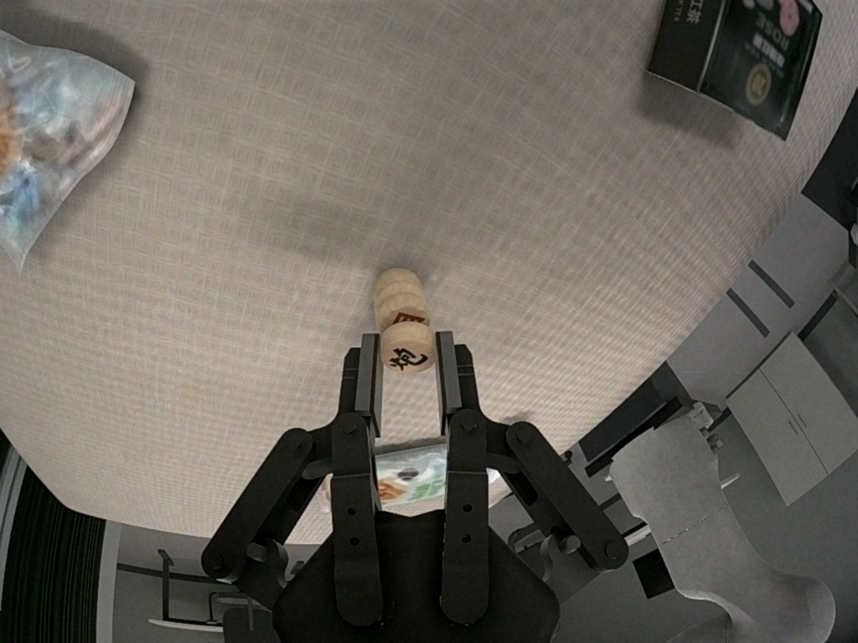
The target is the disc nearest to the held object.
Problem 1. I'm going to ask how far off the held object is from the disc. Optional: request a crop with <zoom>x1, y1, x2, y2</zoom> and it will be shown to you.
<zoom>350, 270, 450, 370</zoom>
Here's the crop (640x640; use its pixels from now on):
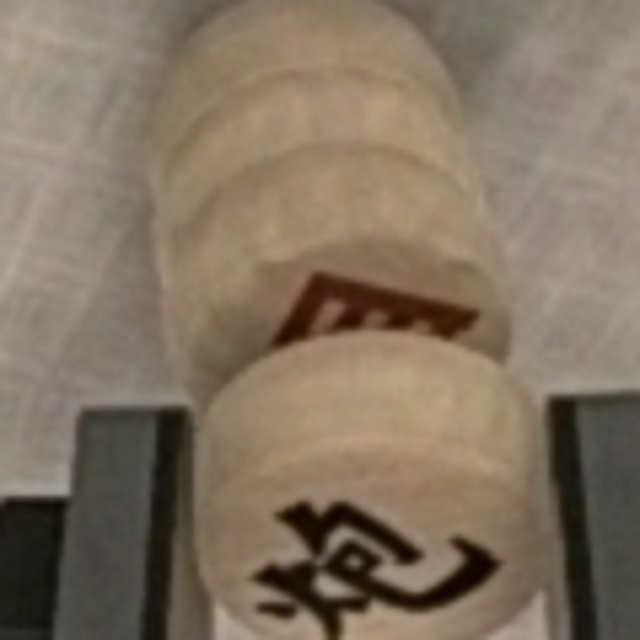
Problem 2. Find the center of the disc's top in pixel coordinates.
(351, 361)
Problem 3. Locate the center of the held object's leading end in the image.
(374, 440)
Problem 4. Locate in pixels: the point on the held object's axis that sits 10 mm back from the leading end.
(376, 557)
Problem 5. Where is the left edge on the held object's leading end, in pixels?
(202, 459)
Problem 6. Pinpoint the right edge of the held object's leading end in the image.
(548, 420)
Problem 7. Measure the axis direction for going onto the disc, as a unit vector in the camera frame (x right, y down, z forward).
[-0.22, -0.68, 0.70]
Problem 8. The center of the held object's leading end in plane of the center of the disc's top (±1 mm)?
No
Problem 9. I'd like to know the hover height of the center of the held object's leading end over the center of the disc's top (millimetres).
7 mm
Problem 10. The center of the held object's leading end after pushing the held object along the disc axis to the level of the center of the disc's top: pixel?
(354, 364)
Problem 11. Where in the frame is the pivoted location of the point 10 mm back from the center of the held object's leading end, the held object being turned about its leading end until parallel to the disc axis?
(402, 550)
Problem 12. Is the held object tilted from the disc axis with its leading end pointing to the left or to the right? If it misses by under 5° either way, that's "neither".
Right
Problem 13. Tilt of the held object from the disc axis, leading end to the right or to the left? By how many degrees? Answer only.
Right, 10°
